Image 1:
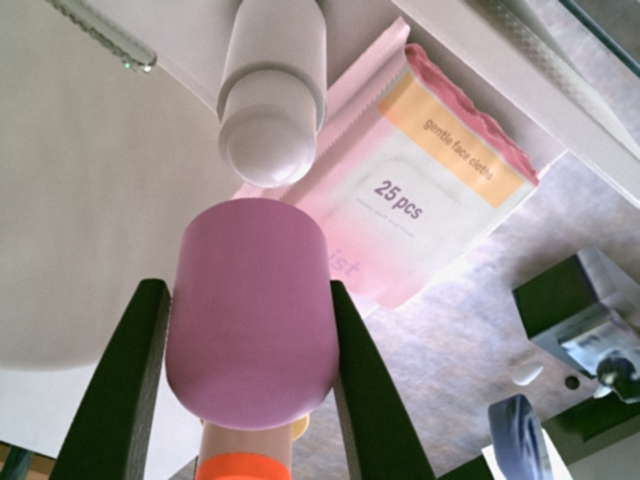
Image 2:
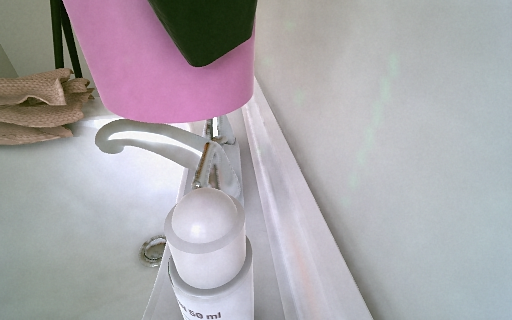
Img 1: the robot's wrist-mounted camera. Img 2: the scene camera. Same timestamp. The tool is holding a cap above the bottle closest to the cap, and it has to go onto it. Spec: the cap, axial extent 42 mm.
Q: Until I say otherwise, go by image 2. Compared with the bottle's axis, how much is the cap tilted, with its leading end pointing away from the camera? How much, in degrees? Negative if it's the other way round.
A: +4

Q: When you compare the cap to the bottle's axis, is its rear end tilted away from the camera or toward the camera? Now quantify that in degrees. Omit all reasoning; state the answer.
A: toward, 4°

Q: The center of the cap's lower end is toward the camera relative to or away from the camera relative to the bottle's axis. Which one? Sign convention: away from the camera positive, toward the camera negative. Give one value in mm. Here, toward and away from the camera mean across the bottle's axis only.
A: 0

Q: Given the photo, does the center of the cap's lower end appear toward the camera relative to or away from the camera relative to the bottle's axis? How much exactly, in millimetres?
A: 0 mm
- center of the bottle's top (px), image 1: [265, 168]
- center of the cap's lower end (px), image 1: [254, 255]
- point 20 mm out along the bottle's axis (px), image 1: [260, 210]
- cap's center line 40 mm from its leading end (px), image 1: [253, 393]
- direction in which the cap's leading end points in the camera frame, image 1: [-0.07, -0.67, 0.74]
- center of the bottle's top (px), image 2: [202, 196]
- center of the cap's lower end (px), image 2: [183, 89]
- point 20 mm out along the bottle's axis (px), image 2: [194, 148]
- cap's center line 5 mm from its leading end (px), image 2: [180, 69]
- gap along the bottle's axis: 38 mm
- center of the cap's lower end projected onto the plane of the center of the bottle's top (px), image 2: [201, 196]
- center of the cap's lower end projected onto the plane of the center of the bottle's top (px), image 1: [264, 169]

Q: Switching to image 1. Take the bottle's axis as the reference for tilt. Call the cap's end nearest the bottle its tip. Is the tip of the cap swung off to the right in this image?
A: No.

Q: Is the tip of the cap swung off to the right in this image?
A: No.

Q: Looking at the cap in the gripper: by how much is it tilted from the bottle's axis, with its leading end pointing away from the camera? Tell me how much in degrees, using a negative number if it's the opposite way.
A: -1
